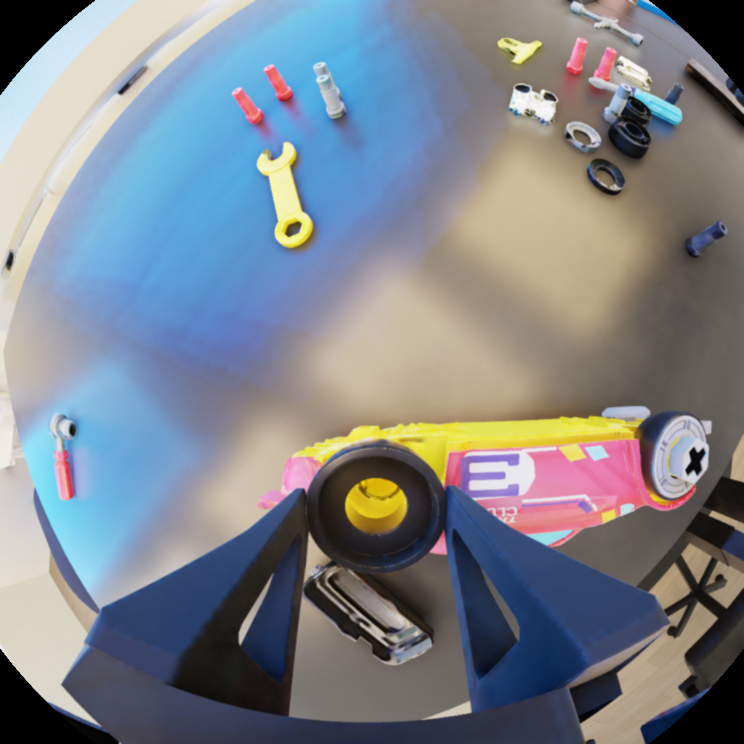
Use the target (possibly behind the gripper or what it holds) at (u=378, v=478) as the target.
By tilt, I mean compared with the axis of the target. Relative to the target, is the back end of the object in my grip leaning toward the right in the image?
Yes

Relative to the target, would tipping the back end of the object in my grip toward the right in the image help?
No

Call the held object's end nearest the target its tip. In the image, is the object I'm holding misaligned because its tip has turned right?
No

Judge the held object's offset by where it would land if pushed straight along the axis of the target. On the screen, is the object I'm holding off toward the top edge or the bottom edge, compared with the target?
bottom

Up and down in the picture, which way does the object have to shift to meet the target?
Up
